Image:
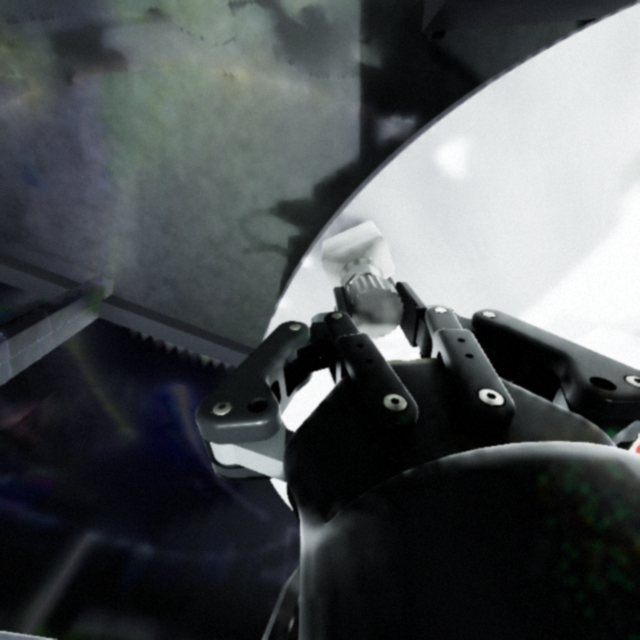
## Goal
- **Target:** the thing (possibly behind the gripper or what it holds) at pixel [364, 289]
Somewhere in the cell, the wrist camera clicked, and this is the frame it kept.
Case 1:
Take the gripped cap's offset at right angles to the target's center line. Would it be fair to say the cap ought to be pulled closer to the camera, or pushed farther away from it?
pushed
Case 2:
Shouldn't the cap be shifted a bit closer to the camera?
No
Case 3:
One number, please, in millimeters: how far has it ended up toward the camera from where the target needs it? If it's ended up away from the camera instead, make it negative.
+4 mm
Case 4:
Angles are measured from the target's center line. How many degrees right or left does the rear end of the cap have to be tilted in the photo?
4° left.
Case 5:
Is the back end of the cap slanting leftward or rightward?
It slants rightward.
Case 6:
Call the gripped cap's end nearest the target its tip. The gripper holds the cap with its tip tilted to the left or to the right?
The tip is tilted to the left.
